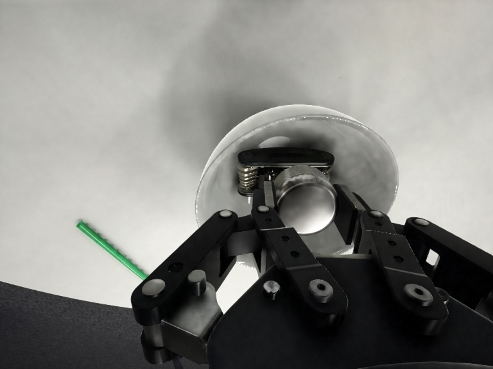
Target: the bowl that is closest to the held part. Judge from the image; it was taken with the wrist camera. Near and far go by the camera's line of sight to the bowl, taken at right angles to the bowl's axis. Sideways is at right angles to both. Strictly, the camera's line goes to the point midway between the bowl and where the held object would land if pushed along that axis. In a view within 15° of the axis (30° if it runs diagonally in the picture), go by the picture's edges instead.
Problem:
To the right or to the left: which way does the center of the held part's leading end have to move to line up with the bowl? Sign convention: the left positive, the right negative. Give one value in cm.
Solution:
0.7

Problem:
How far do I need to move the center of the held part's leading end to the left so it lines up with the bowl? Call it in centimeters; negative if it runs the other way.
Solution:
0.7

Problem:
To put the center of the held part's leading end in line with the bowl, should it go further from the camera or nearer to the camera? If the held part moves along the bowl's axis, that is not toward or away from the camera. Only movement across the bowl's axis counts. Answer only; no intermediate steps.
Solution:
further

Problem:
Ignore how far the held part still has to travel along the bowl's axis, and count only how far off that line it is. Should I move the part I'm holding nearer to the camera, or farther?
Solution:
I should move it farther.

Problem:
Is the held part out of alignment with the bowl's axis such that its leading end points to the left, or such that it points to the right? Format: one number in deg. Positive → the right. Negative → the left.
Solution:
0.6

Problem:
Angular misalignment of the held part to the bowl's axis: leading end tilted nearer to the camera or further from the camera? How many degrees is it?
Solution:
further, 15.8°
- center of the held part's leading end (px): (299, 191)
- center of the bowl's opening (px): (296, 210)
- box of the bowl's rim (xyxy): [200, 119, 394, 267]
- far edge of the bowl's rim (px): (316, 261)
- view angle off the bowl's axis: 46.1°
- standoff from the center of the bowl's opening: 0.7 cm
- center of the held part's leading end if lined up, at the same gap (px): (298, 217)
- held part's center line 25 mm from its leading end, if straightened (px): (309, 217)
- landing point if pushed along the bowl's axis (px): (297, 185)
